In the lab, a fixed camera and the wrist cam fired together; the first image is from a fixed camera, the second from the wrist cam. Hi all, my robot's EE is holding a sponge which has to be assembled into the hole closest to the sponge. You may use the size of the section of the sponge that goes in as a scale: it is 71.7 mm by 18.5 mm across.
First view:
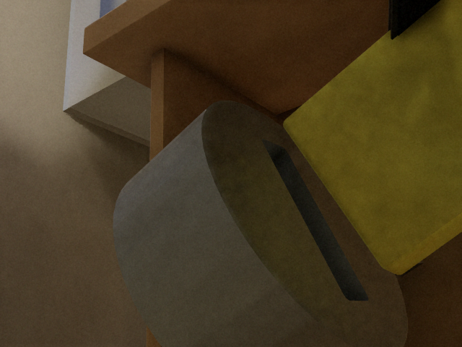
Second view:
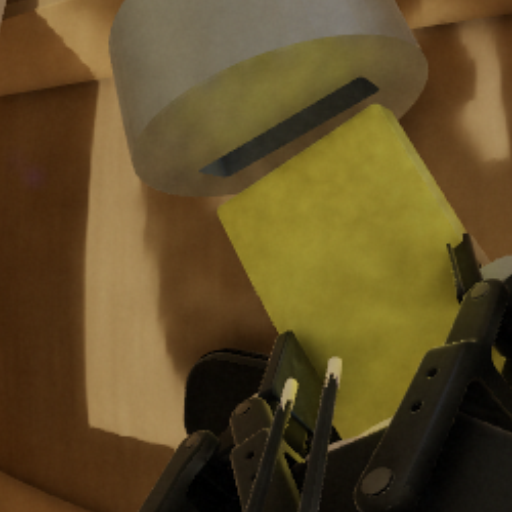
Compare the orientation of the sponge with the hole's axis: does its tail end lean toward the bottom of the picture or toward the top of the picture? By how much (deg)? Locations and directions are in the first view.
Up, 1.5°

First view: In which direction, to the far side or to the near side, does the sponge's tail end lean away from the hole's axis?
Far side

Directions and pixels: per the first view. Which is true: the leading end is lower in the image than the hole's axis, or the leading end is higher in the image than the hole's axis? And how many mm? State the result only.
Higher, 0.6 mm

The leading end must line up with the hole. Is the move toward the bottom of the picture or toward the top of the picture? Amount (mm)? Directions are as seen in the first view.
Down, 0.6 mm

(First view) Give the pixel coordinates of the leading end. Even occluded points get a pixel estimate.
[335, 196]

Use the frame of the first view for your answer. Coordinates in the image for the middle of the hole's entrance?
[312, 215]

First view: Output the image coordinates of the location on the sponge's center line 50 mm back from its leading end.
[447, 107]

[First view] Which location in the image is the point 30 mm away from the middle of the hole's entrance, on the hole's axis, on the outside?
[376, 168]

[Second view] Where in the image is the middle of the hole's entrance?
[286, 132]

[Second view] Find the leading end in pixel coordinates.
[299, 159]

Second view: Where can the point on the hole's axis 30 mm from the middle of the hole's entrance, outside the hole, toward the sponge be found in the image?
[316, 207]

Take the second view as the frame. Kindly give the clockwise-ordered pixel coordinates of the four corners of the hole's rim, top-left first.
[196, 171], [361, 74], [381, 89], [226, 178]

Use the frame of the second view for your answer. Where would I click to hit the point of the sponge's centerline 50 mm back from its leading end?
[371, 283]

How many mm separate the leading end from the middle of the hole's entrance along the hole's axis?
11.5 mm

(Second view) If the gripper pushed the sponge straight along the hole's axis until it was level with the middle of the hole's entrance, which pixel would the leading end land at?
[289, 131]

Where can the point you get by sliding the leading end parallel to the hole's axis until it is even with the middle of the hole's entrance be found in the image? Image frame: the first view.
[312, 214]

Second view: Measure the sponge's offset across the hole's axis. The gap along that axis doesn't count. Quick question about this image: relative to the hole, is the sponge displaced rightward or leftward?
It's displaced rightward.

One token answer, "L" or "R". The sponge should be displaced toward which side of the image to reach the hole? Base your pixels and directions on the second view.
L

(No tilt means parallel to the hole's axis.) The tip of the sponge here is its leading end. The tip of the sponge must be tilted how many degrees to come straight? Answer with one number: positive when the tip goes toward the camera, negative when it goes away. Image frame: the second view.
-4.9°

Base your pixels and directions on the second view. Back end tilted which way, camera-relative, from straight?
Away from the camera.
